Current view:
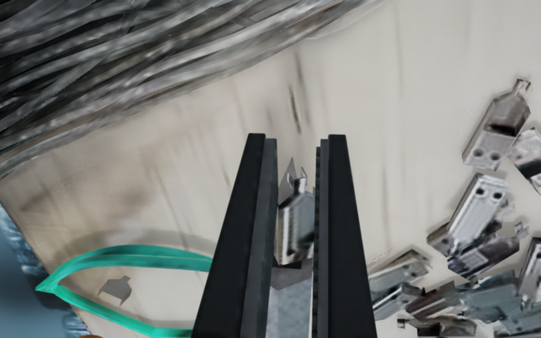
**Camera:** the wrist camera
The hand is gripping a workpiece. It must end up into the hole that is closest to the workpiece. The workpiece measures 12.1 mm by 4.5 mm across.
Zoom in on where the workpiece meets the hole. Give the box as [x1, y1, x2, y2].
[230, 150, 370, 290]
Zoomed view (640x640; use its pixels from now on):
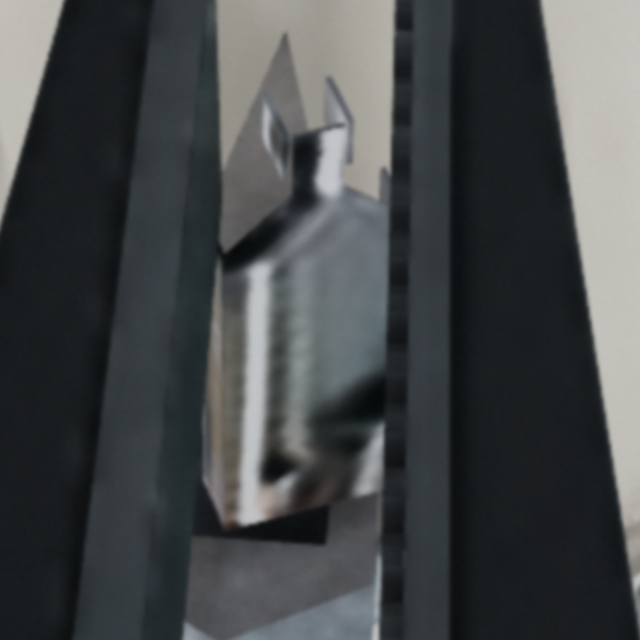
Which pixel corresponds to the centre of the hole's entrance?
(235, 508)
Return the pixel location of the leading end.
(299, 484)
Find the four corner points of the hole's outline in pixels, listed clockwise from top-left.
(145, 471), (331, 484), (326, 545), (137, 532)
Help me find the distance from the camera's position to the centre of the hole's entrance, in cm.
19.4 cm
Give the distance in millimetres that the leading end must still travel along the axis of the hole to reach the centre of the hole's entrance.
3 mm
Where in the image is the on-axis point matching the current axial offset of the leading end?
(235, 482)
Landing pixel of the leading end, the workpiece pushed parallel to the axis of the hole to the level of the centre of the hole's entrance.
(299, 509)
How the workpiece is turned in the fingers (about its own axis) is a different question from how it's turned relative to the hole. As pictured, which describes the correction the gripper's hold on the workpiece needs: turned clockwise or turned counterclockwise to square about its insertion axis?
It needs to be turned clockwise.
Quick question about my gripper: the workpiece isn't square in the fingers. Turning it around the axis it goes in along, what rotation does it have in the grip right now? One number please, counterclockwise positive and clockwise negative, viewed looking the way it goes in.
21.2°
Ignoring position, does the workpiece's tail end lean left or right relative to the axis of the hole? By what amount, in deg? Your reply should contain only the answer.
Left, 0.3°
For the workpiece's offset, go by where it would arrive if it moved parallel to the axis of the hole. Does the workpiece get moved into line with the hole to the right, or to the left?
left
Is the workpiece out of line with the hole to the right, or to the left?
right
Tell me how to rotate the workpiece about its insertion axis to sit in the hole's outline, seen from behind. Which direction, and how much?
Clockwise, 22.7 degrees
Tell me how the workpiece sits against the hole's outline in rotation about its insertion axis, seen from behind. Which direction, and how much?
Counterclockwise, 22.7 degrees
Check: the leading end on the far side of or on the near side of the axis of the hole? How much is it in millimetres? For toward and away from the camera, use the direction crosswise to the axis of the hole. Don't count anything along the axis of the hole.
0 mm
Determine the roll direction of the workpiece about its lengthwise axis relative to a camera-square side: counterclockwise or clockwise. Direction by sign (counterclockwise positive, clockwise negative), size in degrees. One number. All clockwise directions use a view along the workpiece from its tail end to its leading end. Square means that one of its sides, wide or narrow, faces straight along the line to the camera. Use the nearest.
19.7
